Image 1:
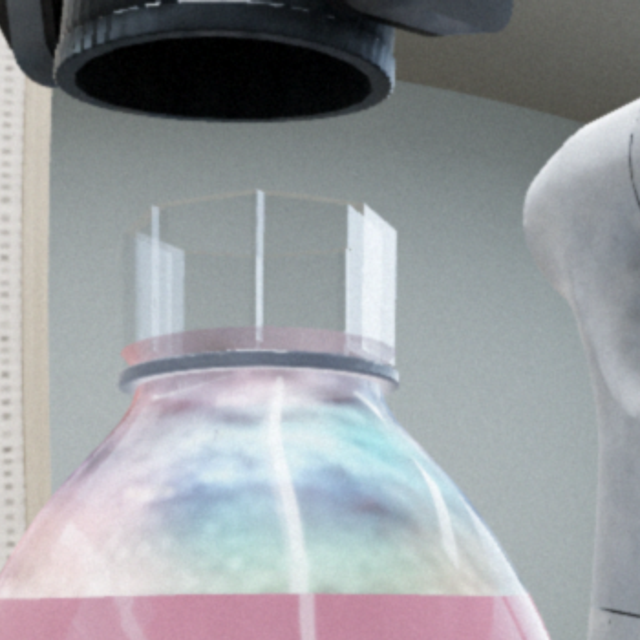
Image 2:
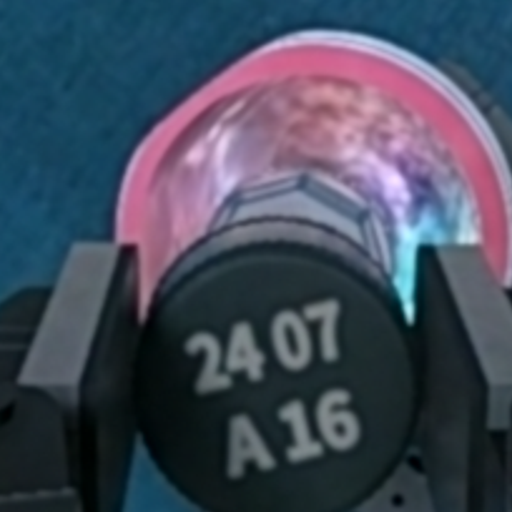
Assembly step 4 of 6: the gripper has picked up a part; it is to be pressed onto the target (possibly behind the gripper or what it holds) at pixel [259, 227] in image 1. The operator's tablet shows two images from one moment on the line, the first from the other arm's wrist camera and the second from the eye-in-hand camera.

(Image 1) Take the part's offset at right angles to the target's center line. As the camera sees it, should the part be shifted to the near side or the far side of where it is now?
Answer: the far side

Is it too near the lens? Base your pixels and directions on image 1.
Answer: Yes

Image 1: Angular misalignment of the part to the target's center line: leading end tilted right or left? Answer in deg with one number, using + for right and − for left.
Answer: -2.8

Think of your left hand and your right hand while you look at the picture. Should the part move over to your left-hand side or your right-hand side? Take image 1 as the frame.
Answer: It should move over to the right-hand side.

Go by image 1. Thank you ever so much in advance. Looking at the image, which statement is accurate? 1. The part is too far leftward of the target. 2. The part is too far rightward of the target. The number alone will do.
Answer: 1

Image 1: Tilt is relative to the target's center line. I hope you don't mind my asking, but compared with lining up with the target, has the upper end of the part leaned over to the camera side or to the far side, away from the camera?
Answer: Camera side

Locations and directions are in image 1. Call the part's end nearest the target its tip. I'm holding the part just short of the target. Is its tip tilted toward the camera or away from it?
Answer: Away from the camera.
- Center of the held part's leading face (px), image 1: [223, 82]
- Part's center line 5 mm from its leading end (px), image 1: [226, 40]
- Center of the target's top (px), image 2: [286, 281]
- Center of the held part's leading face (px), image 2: [275, 347]
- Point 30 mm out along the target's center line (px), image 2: [263, 320]
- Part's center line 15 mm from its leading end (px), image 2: [277, 380]
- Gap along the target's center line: 15.4 mm
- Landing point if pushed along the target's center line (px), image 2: [286, 325]
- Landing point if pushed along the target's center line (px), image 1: [221, 215]

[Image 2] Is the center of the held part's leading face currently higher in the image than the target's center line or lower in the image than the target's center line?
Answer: Lower

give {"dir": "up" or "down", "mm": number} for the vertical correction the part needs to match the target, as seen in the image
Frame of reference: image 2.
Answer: {"dir": "up", "mm": 5.5}
